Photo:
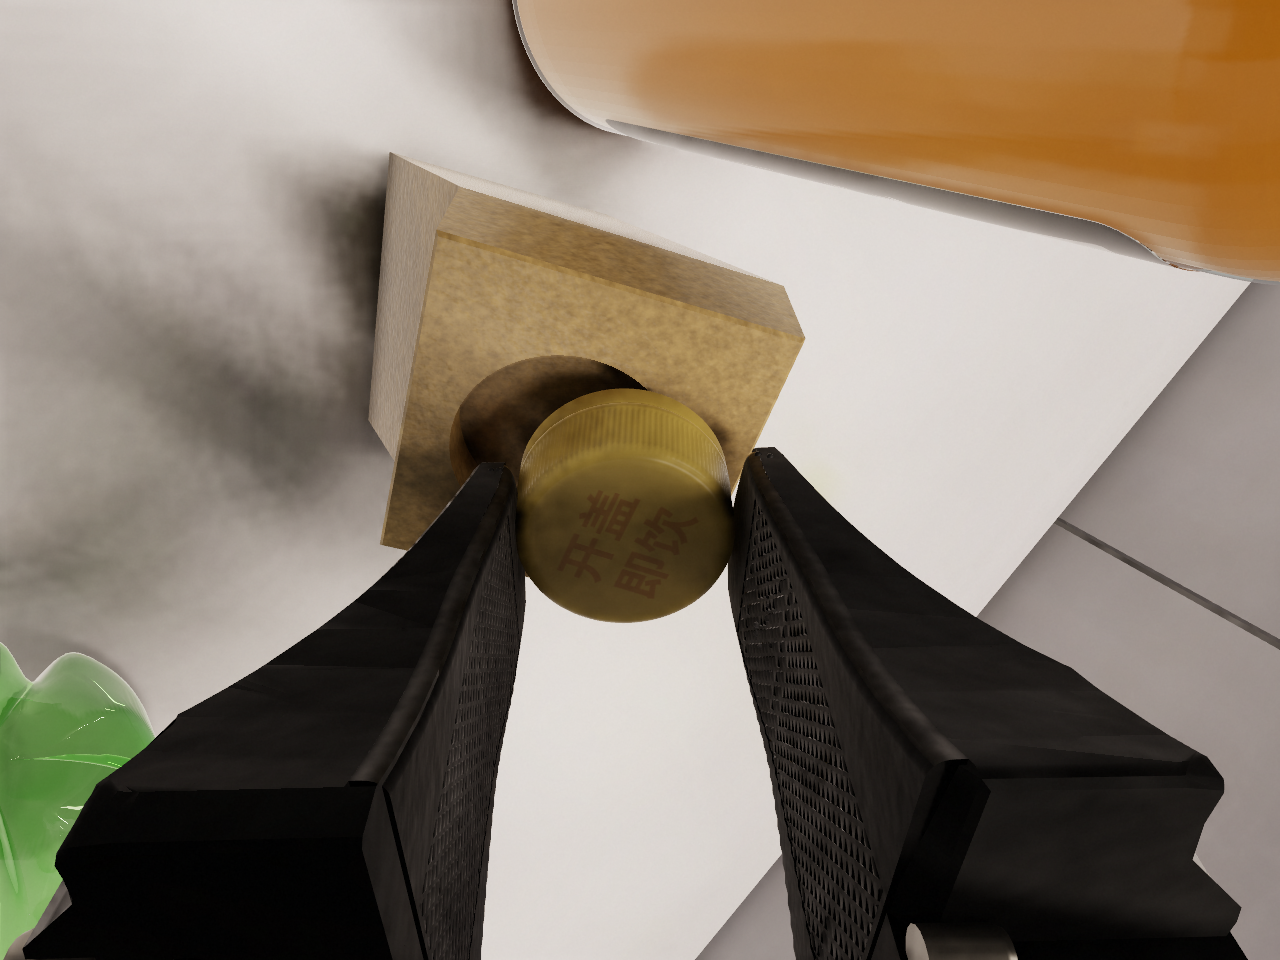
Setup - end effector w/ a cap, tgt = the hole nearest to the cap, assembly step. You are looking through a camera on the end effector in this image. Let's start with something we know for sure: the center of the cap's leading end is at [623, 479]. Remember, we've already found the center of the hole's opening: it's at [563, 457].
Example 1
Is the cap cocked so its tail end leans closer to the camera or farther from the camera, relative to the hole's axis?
closer
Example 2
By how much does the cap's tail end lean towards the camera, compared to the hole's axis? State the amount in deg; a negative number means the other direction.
2.1
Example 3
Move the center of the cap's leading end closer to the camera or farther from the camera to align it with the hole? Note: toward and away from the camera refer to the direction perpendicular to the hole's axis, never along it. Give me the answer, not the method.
closer
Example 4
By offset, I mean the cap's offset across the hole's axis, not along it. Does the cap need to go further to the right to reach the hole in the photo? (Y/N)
N
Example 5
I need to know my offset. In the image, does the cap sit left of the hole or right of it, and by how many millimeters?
Right of it, 9.4 mm
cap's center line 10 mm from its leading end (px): [624, 517]
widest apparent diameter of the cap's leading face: 205 px
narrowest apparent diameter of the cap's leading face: 172 px
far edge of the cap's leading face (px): [617, 559]
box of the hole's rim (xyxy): [449, 355, 675, 543]
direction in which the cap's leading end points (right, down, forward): [-0.03, -0.55, 0.84]
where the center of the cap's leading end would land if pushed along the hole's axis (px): [623, 465]
